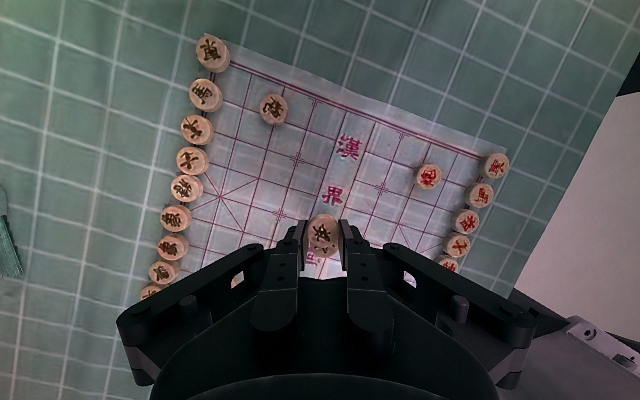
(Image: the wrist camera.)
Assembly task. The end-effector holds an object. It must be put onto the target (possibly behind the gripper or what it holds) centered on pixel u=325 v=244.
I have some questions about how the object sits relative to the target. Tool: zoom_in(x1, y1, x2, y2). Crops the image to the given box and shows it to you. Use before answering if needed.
zoom_in(230, 170, 350, 290)
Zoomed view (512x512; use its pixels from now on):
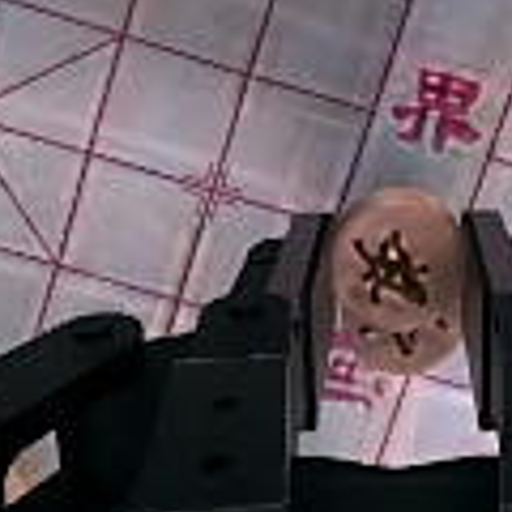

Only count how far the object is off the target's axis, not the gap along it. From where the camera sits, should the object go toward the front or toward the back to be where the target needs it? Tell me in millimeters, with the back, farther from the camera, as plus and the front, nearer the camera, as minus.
+16 mm
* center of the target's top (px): (405, 318)
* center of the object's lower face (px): (397, 248)
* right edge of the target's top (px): (468, 305)
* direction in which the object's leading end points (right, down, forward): [0.01, -0.24, 0.97]
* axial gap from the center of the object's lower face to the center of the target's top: 4 mm
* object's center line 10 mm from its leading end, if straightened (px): (401, 266)
